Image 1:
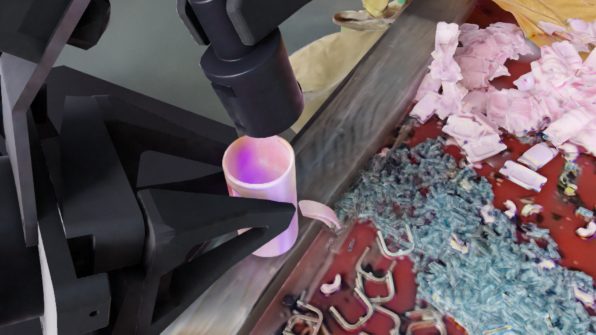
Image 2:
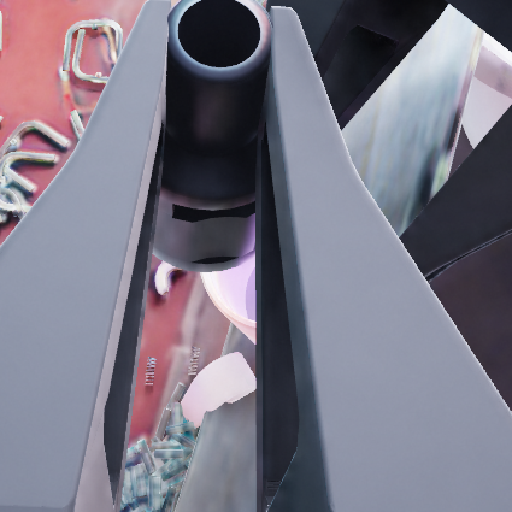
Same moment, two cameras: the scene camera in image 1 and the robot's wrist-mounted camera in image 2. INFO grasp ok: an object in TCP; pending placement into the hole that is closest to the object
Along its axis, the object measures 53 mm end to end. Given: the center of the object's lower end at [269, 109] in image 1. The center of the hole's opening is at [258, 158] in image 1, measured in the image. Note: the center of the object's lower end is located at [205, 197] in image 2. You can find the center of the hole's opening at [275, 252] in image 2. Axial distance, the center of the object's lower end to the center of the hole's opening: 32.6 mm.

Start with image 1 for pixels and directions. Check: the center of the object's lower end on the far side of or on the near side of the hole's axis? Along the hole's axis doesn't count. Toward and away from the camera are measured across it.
near side
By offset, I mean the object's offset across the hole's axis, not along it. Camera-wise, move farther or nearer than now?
Farther
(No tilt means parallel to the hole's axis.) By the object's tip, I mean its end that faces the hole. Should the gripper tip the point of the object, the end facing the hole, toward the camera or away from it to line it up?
Toward the camera
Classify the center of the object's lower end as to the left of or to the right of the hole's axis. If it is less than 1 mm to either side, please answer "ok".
right
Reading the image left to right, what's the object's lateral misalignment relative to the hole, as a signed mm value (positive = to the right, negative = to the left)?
+6.4 mm
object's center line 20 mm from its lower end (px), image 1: [250, 70]
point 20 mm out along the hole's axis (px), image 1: [253, 124]
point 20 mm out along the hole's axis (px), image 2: [263, 229]
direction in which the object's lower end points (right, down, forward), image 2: [-0.07, 0.47, 0.88]
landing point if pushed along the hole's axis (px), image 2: [233, 238]
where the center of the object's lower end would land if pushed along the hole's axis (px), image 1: [275, 167]
